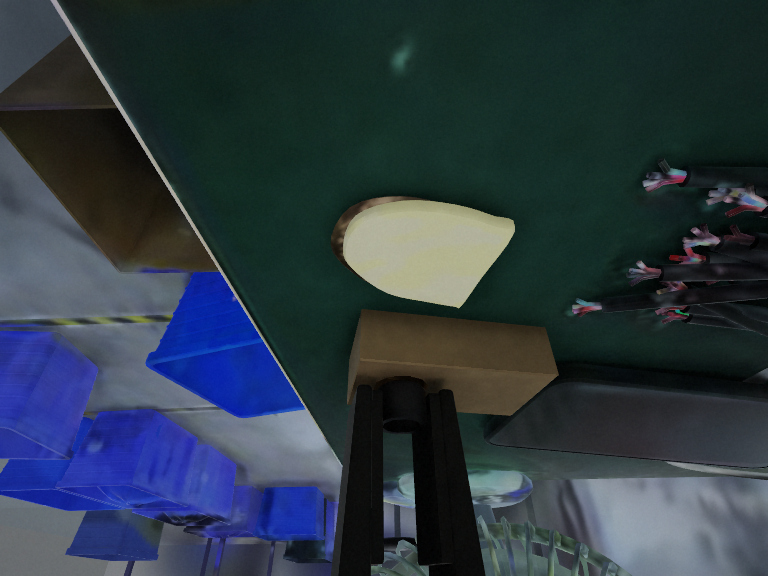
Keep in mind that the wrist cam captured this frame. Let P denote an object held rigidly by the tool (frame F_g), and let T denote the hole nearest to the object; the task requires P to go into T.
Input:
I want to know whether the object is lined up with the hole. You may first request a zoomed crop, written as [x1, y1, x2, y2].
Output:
[350, 340, 450, 440]
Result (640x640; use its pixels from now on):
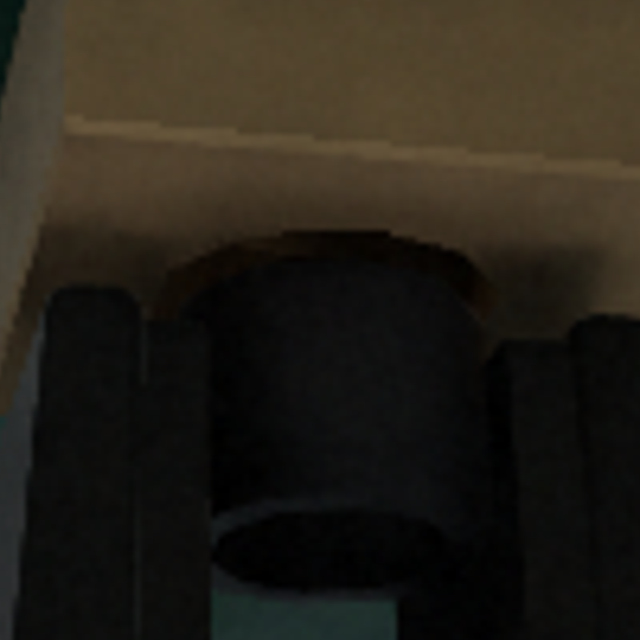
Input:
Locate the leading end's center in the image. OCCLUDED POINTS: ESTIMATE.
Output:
(321, 324)
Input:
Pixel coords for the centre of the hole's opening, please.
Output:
(326, 304)
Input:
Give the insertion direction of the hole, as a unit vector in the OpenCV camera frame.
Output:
[0.00, -0.79, 0.61]
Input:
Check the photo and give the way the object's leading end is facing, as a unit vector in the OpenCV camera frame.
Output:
[-0.02, -0.79, 0.61]
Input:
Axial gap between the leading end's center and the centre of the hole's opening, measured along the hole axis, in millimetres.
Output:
3 mm
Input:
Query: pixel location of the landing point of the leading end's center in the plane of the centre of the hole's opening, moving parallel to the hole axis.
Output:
(320, 270)
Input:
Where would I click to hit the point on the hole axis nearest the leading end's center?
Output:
(328, 357)
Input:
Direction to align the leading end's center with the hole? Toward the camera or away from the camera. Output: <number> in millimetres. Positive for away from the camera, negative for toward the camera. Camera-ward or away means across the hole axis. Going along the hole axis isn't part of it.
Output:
4
